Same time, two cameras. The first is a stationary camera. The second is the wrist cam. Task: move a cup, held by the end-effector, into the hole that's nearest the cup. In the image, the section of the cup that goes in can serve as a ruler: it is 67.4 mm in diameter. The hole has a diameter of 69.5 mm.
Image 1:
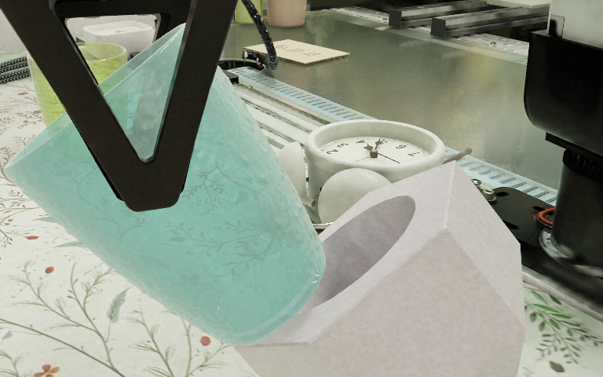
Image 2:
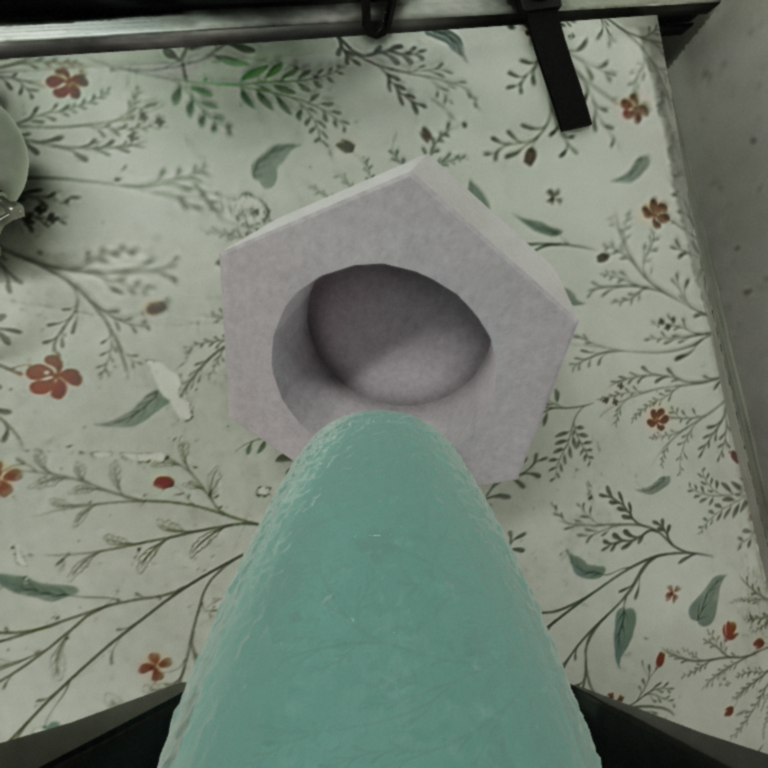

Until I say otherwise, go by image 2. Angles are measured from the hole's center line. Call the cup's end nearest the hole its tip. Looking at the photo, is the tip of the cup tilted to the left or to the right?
To the left.
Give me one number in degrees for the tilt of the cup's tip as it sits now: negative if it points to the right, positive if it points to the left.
+10°
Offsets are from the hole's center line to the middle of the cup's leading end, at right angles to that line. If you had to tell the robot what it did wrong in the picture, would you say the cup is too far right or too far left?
I'd say it's too far right.
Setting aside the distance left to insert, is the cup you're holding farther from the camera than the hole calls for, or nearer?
Farther
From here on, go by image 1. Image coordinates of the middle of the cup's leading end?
[272, 294]
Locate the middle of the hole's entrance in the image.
[344, 252]
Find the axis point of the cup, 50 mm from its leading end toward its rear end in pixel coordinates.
[189, 200]
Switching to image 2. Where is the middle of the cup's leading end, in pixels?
[378, 473]
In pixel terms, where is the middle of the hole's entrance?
[380, 376]
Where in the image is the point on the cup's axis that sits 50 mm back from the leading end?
[378, 618]
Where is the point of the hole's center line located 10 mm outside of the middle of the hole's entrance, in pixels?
[374, 393]
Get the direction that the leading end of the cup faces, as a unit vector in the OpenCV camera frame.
[-0.01, -0.52, 0.85]
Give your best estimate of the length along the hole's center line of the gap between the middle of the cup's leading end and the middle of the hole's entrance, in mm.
8 mm
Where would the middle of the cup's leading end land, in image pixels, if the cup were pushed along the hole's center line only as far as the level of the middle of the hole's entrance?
[382, 458]
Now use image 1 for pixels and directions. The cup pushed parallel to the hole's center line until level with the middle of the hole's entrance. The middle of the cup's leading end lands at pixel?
[284, 308]
